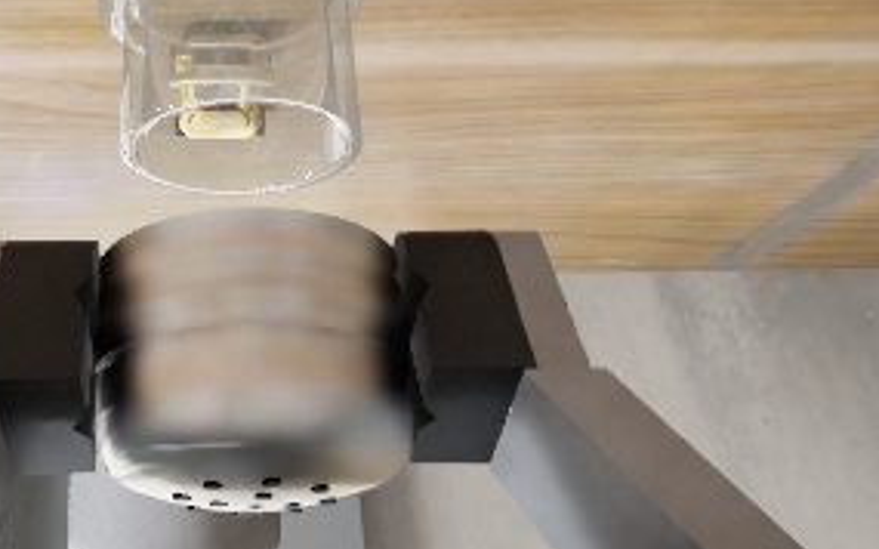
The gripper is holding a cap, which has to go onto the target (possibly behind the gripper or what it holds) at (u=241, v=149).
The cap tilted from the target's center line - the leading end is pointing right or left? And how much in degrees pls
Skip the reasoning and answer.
0°

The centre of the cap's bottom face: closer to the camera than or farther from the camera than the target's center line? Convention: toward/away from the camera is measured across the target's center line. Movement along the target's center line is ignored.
Closer

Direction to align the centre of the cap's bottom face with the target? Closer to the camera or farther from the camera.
Farther

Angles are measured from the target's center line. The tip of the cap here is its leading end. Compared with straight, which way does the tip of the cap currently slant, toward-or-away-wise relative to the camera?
Away from the camera

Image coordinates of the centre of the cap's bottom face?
(247, 274)

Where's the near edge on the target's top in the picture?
(238, 91)

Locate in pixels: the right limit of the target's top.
(364, 145)

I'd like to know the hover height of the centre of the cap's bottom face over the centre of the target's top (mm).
17 mm

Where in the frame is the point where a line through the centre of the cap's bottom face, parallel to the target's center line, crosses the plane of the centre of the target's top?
(242, 136)

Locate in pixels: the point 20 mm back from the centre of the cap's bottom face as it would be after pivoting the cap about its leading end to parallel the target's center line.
(256, 480)
